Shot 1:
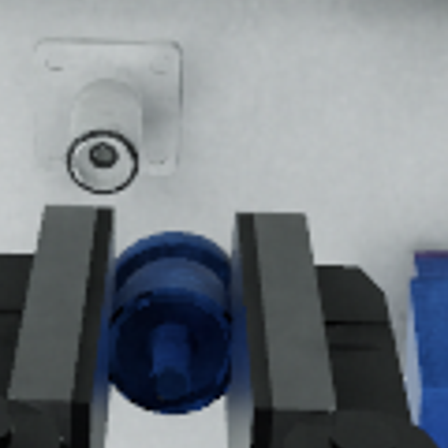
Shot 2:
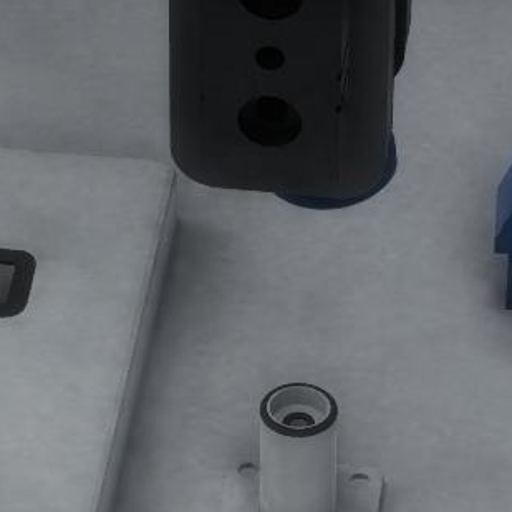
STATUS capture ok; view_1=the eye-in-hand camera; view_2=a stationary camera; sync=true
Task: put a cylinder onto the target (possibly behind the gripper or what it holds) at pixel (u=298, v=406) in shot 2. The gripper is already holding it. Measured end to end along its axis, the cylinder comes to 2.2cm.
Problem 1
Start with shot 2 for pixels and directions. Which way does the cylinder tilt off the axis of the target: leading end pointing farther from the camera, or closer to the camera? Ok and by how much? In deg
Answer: Closer, 1°
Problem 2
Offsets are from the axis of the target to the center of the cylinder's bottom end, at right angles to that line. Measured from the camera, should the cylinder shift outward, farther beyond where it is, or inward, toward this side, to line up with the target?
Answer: Inward
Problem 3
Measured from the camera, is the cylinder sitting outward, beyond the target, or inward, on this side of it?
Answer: Outward
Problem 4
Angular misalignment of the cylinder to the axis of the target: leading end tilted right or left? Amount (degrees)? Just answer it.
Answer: Right, 8°
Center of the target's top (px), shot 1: [102, 163]
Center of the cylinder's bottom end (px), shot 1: [173, 293]
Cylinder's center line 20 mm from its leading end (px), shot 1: [172, 375]
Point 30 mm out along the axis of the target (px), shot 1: [90, 295]
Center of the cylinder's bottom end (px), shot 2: [330, 170]
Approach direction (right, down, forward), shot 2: [-0.01, 0.77, 0.64]
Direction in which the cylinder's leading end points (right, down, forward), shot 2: [0.12, 0.77, 0.62]
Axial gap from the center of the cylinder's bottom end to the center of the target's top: 25.9 mm
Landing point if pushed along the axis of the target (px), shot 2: [324, 357]
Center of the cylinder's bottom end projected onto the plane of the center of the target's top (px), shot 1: [174, 180]
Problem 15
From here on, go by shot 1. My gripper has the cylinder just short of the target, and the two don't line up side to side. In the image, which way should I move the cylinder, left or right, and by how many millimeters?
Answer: Left, 8.4 mm
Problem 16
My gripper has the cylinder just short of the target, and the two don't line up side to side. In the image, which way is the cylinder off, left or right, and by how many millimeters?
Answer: Right, 8.4 mm
